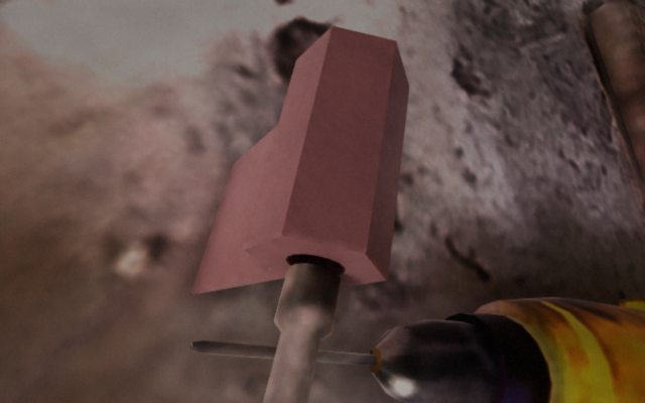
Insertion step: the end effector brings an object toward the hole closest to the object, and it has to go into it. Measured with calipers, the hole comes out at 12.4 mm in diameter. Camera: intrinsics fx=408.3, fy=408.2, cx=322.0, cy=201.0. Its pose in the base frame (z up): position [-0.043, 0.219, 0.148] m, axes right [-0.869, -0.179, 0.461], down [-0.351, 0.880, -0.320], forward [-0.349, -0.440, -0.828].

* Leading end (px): (314, 276)
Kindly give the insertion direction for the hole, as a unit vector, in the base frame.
[0.00, -1.00, 0.00]
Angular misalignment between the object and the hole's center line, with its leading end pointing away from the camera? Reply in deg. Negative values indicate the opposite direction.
8.8
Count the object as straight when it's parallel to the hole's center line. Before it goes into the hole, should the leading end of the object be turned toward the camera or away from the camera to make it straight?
toward
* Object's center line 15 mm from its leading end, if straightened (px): (300, 348)
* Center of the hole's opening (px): (315, 265)
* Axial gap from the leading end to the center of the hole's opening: 1 mm
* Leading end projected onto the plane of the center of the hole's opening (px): (315, 271)
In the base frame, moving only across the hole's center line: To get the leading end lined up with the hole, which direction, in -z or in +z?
+z
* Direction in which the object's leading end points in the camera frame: [0.19, -0.80, 0.57]
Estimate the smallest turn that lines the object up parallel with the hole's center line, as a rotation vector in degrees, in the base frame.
[-7, 0, 5]
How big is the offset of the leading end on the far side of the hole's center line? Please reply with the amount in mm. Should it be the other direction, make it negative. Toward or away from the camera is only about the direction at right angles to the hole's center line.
5
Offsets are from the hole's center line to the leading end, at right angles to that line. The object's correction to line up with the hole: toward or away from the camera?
Toward
